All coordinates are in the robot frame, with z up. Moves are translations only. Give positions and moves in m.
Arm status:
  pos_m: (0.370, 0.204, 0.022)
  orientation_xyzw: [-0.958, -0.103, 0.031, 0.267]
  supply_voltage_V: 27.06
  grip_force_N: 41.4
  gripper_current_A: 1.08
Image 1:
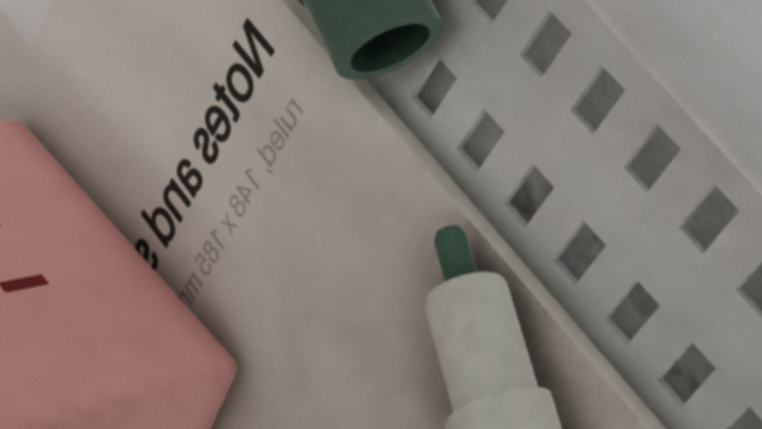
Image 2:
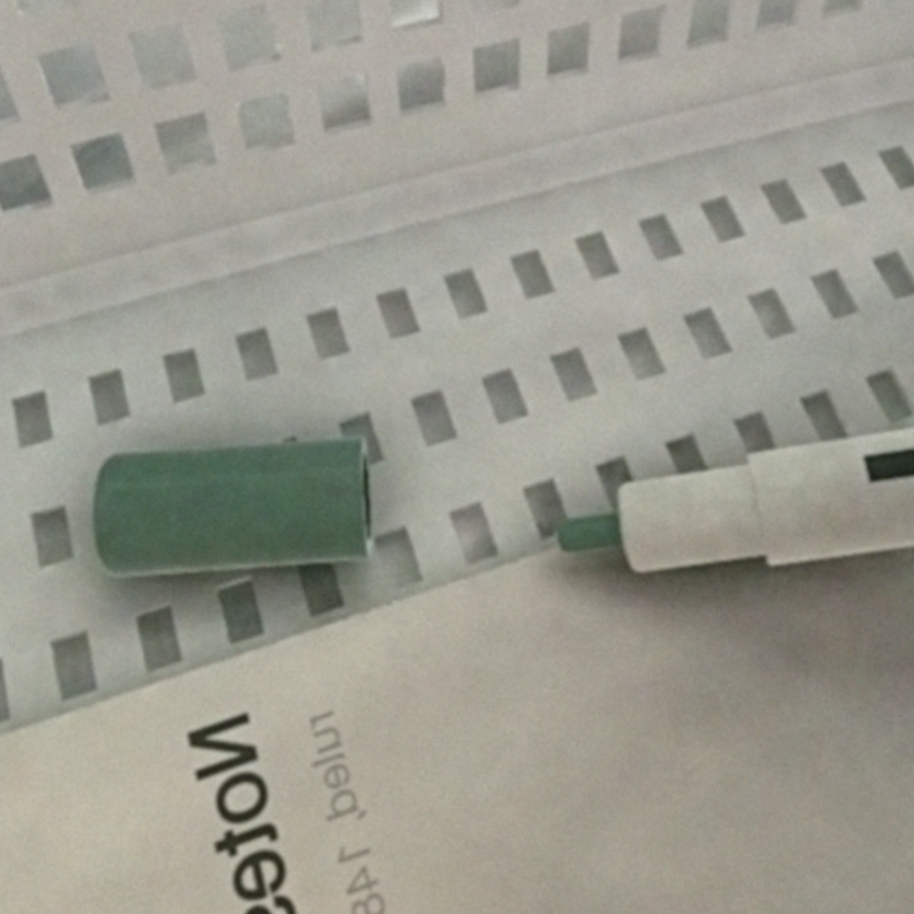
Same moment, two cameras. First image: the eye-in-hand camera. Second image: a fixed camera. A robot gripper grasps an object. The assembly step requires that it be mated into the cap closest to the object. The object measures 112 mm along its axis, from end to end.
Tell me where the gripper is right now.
(0.370, 0.204, 0.022)
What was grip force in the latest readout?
41.4 N
